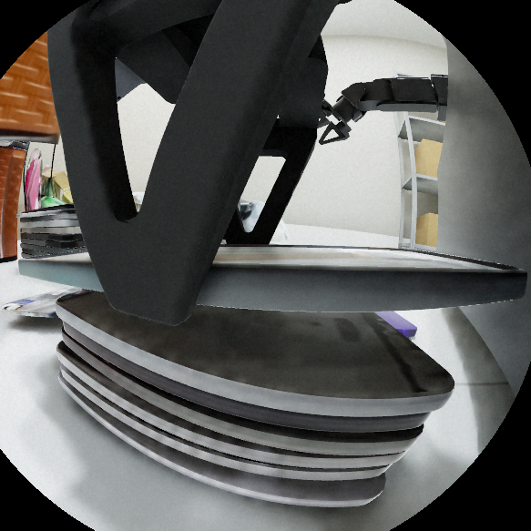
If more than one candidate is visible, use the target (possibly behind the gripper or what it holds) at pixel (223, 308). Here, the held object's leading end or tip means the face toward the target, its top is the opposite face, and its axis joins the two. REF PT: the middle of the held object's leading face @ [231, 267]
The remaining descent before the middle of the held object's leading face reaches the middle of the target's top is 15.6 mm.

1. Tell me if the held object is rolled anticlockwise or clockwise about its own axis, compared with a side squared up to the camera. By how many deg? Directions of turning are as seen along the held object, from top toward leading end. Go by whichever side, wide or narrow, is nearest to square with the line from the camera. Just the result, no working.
Clockwise, 16°

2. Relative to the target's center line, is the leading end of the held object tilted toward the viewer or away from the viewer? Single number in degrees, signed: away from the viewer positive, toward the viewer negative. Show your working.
If it were straight, the held object would be seen about 81° from end-on
It's seen about 82° from end-on
Its top leans 82 - 81 = 1° away from the viewer, so its leading end points toward the viewer
Answer: -1

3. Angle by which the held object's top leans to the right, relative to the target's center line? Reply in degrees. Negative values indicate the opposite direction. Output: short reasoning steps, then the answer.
Leading end at [231, 267]
10 mm back along its center line: [231, 235]
If it were straight, that would be at [233, 235]
The difference has a component of 2.8 px to the left
At about 3.18 px/mm, that's 2.8 / 3.18 = 0.9 mm
Its top leans asin(0.9 / 10) = 5° that way, so its leading end points to the right
Answer: -5

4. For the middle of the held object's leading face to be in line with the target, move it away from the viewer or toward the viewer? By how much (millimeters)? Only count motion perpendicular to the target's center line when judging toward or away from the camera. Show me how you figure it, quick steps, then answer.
Leading end at [231, 267], target at [223, 308]
Gap along the axis ≈ 15.6 mm
Pushed straight on, it lands at [228, 312]
Its miss has a component of 4.0 px toward the viewer
Scale that way ≈ 1.05 px/mm
Offset = 4.0 / 1.05 = 3.8 mm
Answer: Away, 3.8 mm

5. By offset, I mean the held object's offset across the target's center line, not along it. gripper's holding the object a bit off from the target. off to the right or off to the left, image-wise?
to the right
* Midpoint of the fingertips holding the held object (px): [221, 274]
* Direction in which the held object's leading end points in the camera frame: [0.01, 0.99, 0.13]
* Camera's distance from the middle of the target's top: 7.5 cm
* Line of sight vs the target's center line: 69°
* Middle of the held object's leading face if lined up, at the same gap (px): [225, 265]
